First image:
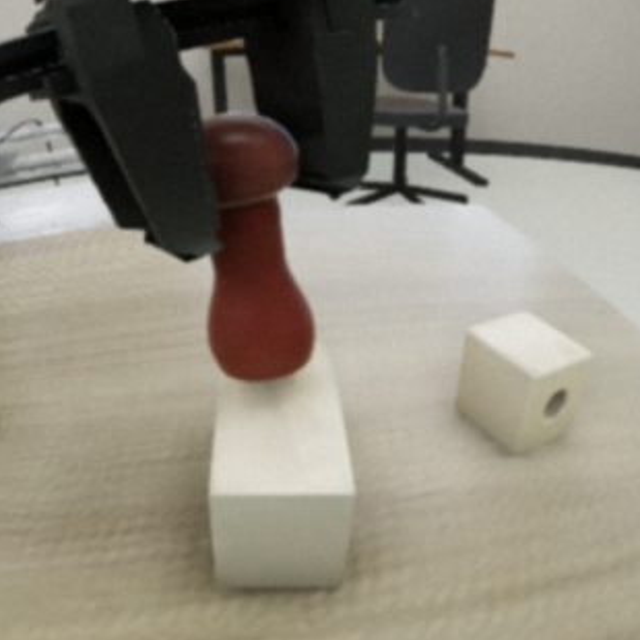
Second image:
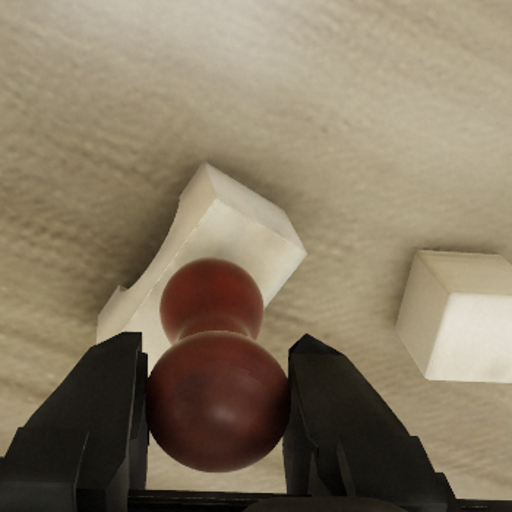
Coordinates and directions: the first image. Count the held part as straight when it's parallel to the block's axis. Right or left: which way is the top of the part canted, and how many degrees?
Left, 7 degrees
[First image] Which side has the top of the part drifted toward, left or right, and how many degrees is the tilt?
Left, 7°
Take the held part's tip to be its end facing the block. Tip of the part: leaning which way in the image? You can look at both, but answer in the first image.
Right
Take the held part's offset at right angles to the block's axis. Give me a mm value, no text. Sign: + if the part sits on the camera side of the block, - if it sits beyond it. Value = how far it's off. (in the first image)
-9.2
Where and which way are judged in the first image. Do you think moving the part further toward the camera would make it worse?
No
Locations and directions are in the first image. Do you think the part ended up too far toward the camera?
No
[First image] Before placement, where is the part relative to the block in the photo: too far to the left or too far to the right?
It's too far to the left.
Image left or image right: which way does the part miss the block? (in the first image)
Image left
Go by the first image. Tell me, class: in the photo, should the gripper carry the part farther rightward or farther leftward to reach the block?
It should carry it farther rightward.
